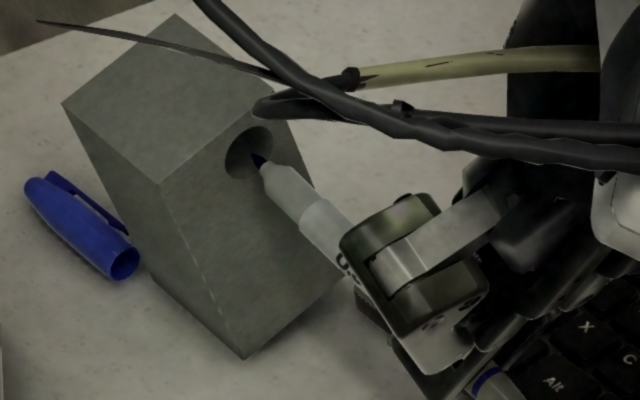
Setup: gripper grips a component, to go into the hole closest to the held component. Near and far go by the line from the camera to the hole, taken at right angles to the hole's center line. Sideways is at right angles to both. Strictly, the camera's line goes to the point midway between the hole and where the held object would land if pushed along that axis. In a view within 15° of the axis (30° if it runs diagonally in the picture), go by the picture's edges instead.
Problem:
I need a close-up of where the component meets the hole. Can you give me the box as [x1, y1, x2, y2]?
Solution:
[200, 90, 340, 230]
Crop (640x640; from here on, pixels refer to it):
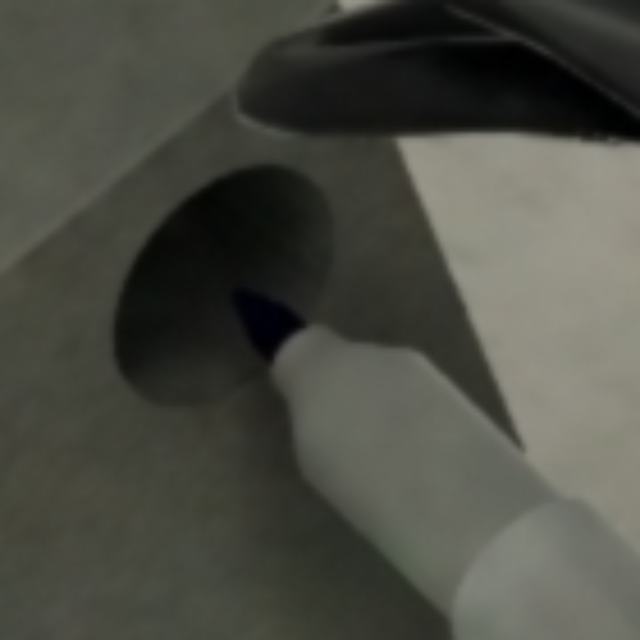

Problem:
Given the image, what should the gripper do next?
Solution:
Swing the component's back end 5° toward the top of the picture and 5° toward the viewer, pivoting on its leading end. Then guide it straight in.
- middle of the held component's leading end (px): (234, 290)
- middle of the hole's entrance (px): (224, 286)
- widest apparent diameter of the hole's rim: 275 px
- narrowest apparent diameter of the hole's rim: 176 px
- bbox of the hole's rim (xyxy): [113, 164, 334, 407]
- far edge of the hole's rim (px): (293, 341)
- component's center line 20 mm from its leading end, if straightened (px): (432, 449)
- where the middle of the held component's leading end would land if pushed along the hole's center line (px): (224, 283)
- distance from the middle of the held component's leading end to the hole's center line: 0.3 mm
